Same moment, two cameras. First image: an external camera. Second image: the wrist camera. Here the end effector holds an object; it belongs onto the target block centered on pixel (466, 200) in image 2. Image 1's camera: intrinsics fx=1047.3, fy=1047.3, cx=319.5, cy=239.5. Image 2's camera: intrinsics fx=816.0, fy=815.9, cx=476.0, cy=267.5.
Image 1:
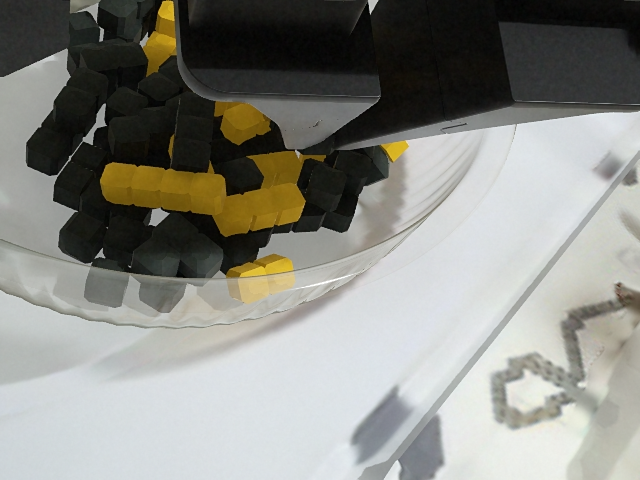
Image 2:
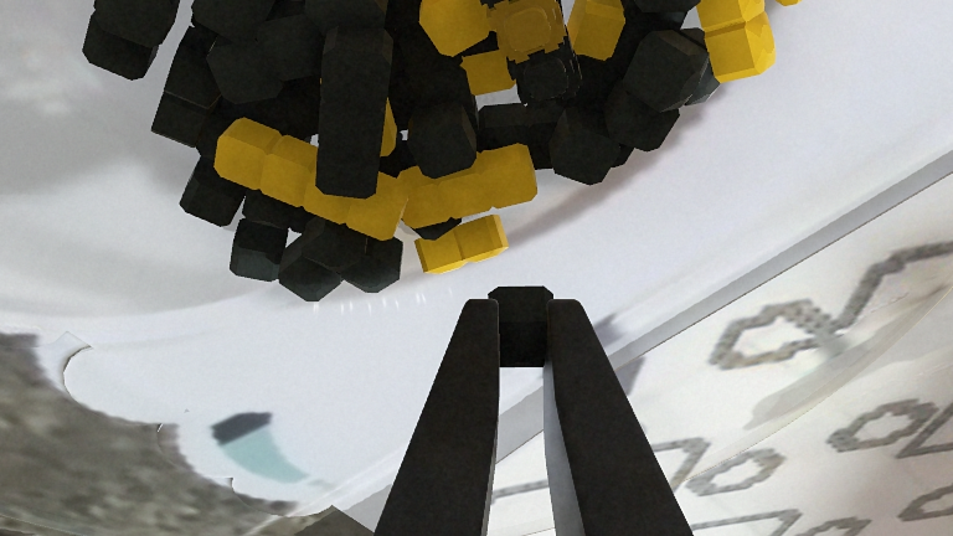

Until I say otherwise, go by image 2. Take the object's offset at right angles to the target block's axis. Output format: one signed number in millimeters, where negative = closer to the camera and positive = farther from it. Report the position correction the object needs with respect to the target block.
-2

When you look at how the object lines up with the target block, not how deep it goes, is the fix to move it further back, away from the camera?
No

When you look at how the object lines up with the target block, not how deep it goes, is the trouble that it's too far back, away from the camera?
Yes

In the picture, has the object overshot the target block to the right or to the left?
It has overshot to the right.
